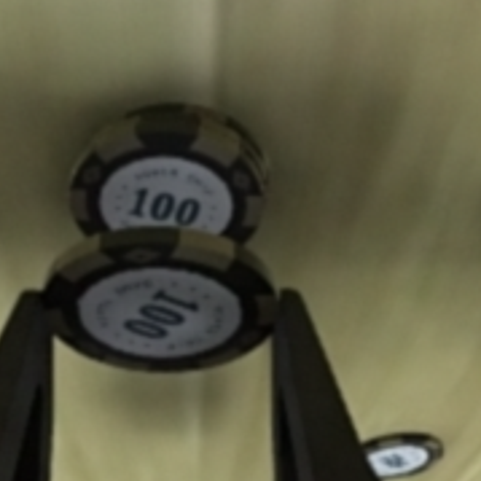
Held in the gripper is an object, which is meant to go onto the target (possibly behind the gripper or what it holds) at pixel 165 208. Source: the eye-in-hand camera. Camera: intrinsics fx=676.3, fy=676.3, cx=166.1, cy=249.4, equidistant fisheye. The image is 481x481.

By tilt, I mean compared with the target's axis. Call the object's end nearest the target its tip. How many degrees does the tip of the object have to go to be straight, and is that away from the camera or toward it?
3.3°, away from the camera
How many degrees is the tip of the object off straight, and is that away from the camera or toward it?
3.3°, toward the camera
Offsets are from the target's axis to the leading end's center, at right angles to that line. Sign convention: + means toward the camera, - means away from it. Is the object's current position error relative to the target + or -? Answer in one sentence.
The error is +.
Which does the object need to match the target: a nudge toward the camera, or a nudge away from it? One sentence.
It needs a nudge away from the camera.
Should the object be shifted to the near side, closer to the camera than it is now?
No
